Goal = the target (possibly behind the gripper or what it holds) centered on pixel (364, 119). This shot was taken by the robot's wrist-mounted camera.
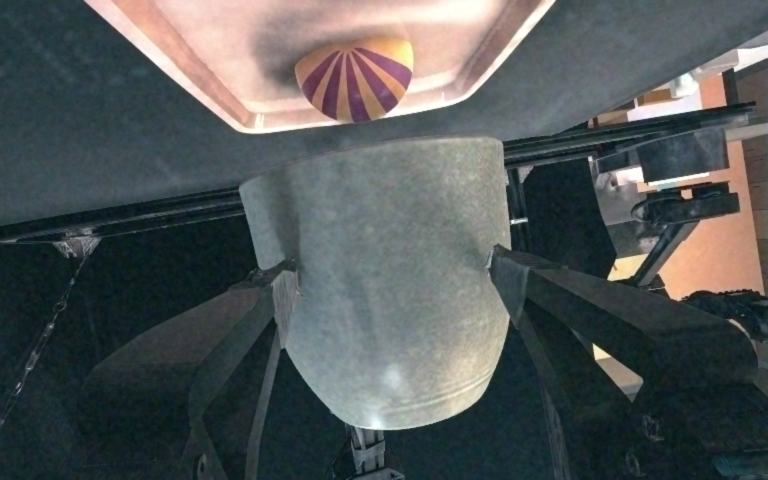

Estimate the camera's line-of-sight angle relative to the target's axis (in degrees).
75 deg
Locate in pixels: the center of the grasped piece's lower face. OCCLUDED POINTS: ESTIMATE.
(372, 168)
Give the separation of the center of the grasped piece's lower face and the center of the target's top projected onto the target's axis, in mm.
24 mm
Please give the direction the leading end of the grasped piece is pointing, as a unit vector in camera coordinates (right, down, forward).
[-0.16, -0.99, -0.02]
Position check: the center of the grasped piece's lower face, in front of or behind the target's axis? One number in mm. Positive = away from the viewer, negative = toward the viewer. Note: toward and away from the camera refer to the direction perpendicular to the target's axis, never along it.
2
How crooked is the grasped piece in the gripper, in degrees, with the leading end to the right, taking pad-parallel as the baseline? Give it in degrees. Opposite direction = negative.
-7
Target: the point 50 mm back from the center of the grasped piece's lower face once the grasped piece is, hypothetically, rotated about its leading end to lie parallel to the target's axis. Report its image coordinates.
(390, 269)
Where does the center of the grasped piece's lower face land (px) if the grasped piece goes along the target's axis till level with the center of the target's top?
(364, 120)
